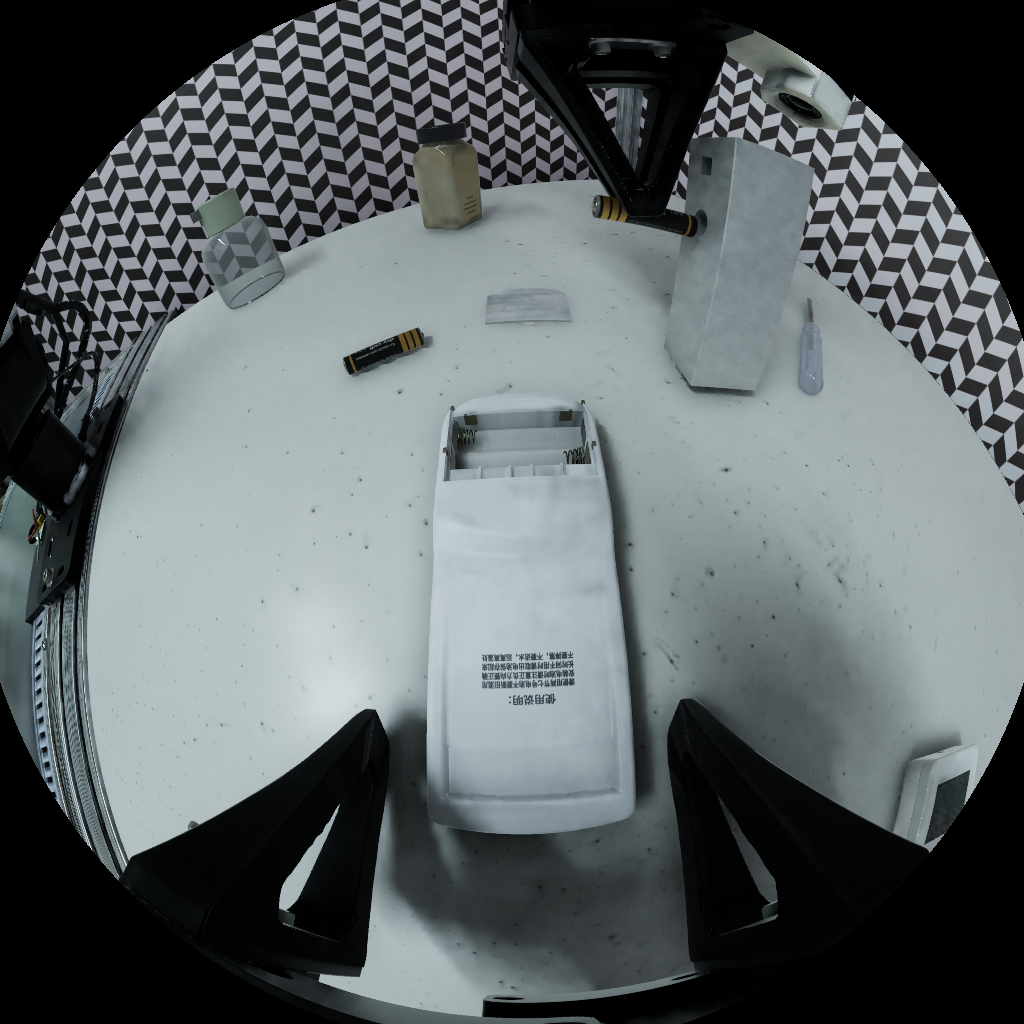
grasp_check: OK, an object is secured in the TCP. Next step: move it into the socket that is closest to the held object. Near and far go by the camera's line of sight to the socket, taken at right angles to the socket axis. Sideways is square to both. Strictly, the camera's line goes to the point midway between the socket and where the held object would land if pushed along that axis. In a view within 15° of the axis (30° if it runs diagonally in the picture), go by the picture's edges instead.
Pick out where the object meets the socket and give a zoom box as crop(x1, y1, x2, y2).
crop(630, 180, 730, 280)
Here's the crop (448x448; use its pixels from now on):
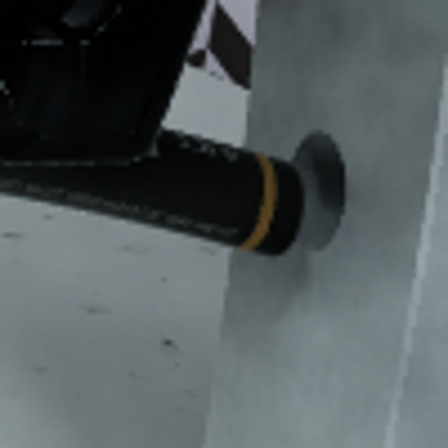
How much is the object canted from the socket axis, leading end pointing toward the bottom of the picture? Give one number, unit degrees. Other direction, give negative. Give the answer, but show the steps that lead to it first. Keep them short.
Leading end at (288, 212)
10 mm back along its center line: (191, 186)
If it were straight, that would be at (191, 195)
The difference has a component of 8.9 px toward the top of the picture
At about 10.05 px/mm, that's 8.9 / 10.05 = 0.9 mm
Its rear end leans asin(0.9 / 10) = 5° that way, so its leading end points toward the bottom of the picture
Answer: +5
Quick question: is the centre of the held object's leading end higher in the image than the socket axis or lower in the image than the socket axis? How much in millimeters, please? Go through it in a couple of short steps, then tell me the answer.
Leading end at (288, 212), socket at (315, 191)
Gap along the axis ≈ 2.0 mm
Pushed straight in, it lands at (307, 215)
Its miss has a component of 25.6 px toward the bottom of the picture
Scale that way ≈ 9.86 px/mm
Offset = 25.6 / 9.86 = 2.6 mm
Answer: Lower, 2.6 mm
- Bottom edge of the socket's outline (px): (310, 251)
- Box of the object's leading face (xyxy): [264, 163, 314, 260]
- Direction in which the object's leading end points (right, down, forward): [1.00, 0.02, 0.03]
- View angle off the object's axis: 64°
